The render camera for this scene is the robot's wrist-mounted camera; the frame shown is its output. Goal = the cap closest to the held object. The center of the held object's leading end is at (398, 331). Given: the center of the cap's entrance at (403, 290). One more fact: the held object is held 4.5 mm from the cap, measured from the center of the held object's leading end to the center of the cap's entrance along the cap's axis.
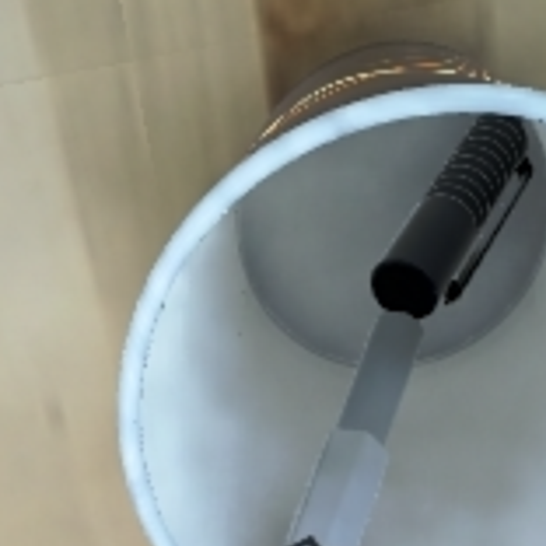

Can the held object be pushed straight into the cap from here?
No. Tilt the held object's rear end 9° left, pivoting on its leading end. Move the held object 3 mm left and 4 mm closer to the camera. Then slide it straight in.
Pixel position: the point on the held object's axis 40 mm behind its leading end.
(331, 515)
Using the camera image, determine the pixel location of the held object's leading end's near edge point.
(408, 314)
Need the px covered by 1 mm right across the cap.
5.9
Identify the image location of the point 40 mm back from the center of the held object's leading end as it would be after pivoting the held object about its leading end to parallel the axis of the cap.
(298, 491)
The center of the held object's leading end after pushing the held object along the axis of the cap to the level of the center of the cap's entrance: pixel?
(408, 314)
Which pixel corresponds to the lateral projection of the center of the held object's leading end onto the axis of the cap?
(392, 307)
